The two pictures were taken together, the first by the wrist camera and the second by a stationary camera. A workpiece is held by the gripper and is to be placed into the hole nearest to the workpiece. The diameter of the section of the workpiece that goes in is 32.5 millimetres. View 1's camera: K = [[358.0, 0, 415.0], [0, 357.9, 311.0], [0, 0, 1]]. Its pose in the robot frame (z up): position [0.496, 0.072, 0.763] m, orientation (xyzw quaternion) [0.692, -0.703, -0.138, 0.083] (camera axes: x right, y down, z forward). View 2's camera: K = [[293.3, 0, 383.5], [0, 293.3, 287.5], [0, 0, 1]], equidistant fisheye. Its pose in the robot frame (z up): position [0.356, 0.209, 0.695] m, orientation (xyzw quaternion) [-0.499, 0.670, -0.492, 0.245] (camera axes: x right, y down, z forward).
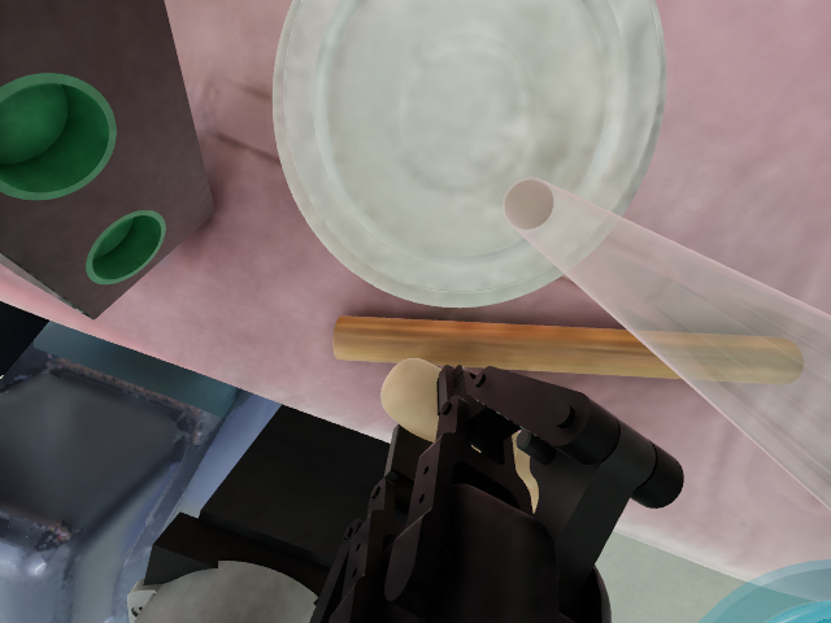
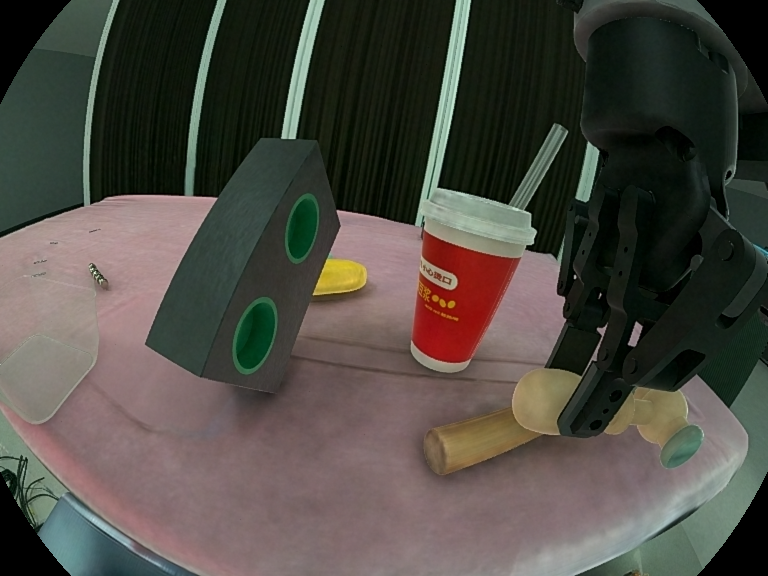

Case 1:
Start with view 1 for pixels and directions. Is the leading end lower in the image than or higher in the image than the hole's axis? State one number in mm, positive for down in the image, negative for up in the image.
-13.8
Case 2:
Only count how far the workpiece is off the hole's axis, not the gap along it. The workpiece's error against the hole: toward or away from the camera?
Toward
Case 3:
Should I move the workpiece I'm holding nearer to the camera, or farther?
I should move it farther.
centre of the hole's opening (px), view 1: [129, 248]
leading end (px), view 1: [388, 375]
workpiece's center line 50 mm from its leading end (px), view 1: [471, 429]
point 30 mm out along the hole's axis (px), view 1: [190, 285]
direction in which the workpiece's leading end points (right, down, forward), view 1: [-0.82, -0.56, -0.11]
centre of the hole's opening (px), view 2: [257, 336]
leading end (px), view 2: [516, 395]
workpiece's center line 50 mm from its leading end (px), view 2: [595, 407]
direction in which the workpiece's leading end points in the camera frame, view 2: [-0.96, -0.23, 0.15]
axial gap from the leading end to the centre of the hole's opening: 128.6 mm
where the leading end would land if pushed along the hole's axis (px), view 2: [271, 330]
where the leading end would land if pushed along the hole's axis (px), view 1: [147, 221]
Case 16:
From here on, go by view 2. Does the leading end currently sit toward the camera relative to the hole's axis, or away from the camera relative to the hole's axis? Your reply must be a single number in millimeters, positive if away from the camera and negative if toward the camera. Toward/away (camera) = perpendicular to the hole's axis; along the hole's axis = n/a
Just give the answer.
13.2
